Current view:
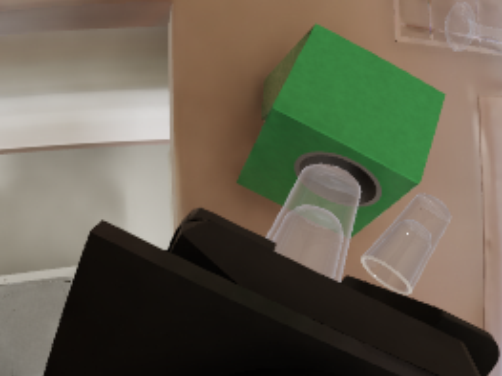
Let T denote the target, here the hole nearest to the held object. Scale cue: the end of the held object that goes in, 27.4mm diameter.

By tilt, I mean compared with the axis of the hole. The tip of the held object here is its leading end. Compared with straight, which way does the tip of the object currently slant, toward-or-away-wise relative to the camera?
Away from the camera
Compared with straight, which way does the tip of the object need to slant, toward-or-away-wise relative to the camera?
Toward the camera
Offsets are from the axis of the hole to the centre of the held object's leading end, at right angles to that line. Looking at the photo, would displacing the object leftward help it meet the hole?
No
